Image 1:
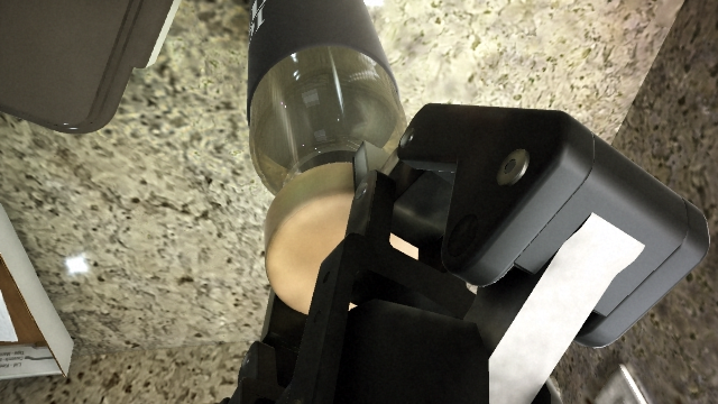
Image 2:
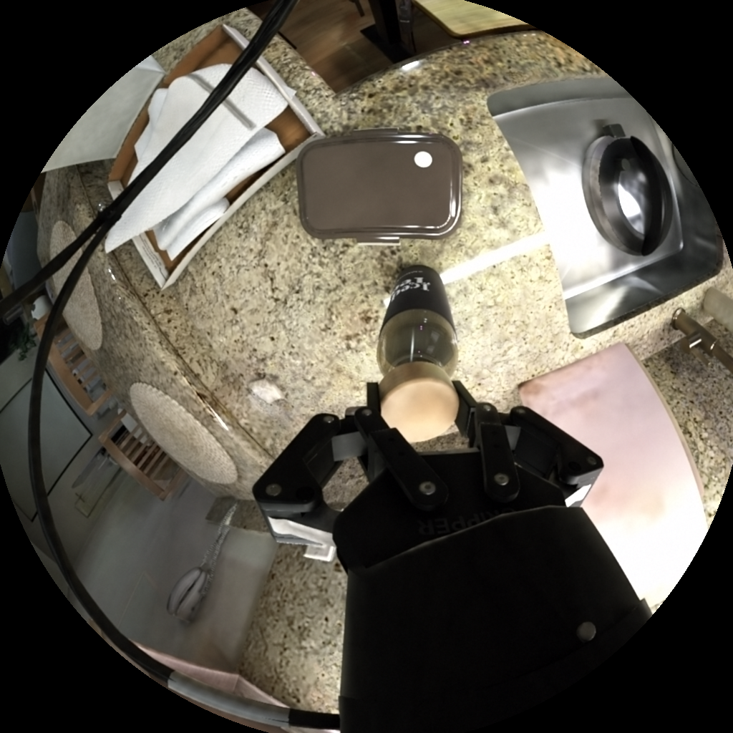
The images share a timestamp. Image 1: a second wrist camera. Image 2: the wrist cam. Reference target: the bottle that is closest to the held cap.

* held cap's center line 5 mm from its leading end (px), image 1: (338, 233)
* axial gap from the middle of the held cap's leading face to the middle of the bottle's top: 19.2 mm
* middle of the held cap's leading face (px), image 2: (414, 393)
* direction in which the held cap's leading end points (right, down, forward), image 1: [-0.19, -0.50, 0.84]
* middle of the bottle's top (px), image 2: (416, 378)
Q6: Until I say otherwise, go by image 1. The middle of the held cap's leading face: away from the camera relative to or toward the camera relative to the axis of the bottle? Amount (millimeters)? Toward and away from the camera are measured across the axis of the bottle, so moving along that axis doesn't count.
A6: toward, 1.0 mm
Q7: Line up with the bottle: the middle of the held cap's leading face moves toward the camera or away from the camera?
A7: away
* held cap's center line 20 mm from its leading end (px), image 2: (419, 413)
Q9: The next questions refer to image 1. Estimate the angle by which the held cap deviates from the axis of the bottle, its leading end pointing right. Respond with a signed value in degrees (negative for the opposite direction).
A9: -3.7
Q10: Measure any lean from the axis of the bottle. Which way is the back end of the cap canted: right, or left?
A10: It's canted right.
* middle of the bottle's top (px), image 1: (337, 190)
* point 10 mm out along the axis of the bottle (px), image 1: (340, 208)
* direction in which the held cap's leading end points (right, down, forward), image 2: [-0.01, -0.51, 0.86]
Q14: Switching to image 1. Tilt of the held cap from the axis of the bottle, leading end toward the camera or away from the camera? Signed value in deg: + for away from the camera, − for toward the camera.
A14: 11.5
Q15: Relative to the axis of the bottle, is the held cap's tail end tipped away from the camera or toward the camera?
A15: toward
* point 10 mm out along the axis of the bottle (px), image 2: (415, 387)
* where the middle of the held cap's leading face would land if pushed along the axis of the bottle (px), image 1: (330, 189)
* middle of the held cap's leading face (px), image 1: (336, 225)
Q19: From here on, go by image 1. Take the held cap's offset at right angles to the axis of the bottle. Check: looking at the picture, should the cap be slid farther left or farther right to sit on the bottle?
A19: Farther right
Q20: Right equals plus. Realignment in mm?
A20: 2.5 mm
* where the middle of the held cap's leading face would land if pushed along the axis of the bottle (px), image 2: (415, 375)
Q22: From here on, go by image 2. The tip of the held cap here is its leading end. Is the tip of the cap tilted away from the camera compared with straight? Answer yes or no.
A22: yes
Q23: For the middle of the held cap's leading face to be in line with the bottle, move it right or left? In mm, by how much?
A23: right, 0.7 mm
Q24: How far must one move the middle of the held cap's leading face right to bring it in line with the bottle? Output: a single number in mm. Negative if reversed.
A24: 0.7
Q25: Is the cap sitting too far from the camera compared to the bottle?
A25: No
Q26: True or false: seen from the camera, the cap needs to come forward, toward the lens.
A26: False
